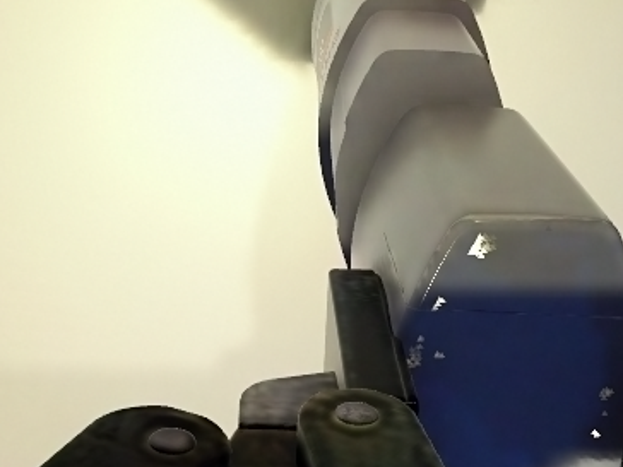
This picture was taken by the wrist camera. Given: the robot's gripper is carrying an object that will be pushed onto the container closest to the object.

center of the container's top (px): [420, 181]
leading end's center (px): [449, 250]
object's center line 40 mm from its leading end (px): [506, 382]
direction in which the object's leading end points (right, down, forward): [0.01, -0.31, 0.95]
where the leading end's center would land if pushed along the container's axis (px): [448, 245]
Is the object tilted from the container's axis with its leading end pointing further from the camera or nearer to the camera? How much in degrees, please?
nearer, 1°
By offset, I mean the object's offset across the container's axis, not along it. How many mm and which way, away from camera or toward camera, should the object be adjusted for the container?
11.2 mm toward the camera.
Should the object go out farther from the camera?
No
